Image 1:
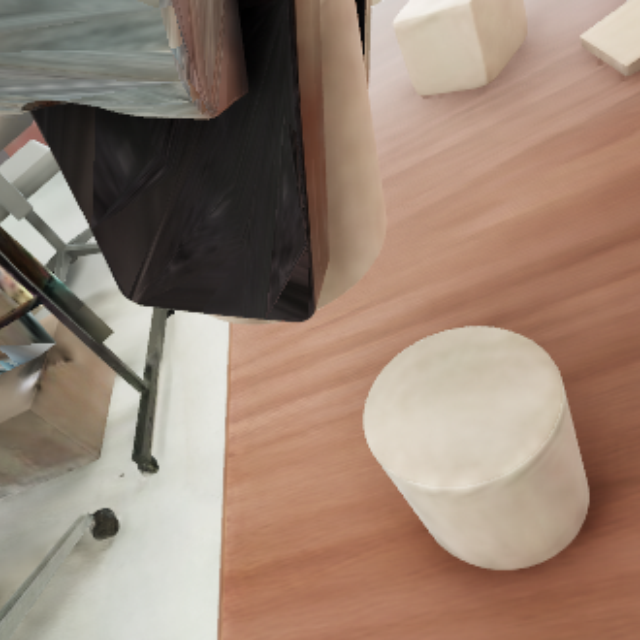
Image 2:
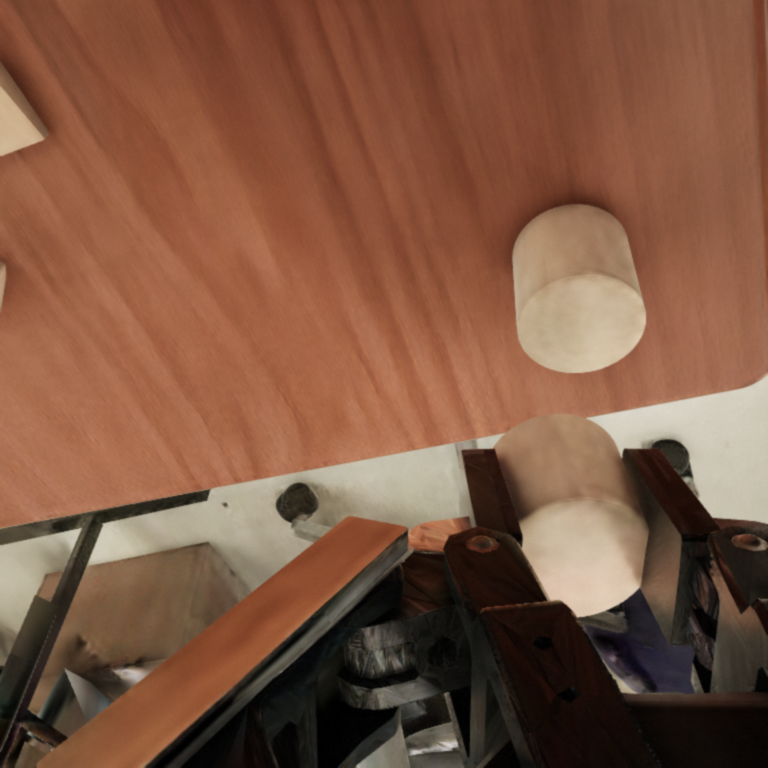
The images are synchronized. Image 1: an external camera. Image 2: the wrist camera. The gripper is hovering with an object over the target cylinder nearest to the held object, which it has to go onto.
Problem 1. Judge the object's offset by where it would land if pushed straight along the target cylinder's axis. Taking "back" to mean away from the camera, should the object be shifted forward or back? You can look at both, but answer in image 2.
forward
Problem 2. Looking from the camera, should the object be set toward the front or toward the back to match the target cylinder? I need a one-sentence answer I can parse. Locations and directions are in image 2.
It should be set toward the front.
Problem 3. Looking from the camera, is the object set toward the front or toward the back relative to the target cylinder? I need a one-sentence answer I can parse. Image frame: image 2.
It is set toward the back.
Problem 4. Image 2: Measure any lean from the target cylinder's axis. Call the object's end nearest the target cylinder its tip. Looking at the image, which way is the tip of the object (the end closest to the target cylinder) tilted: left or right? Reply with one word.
left
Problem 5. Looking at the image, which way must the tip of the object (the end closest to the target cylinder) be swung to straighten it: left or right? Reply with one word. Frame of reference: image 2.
right
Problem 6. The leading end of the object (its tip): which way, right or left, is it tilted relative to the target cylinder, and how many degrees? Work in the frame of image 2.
Left, 6°
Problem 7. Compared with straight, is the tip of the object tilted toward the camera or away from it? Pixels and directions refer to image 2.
The tip is tilted 13° away from the camera.
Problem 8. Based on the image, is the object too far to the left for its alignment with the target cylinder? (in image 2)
Yes
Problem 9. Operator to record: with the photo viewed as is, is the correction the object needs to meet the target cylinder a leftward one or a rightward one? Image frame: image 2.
Rightward
